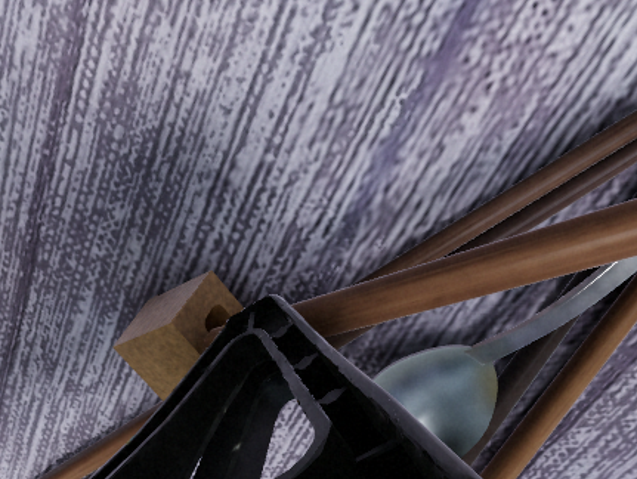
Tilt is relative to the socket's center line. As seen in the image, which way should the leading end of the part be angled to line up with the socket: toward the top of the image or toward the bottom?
bottom
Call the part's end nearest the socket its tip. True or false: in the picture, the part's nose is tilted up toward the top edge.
True
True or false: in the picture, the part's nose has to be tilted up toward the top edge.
False
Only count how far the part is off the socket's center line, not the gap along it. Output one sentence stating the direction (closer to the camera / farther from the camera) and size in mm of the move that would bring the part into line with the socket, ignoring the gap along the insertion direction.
Move it 7.1 mm farther from the camera.
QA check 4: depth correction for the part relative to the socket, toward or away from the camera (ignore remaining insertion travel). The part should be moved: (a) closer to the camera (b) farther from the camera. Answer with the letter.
b
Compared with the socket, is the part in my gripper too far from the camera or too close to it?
It's too close to the camera.
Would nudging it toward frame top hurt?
No
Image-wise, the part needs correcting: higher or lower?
Higher
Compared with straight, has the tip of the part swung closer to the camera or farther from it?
closer
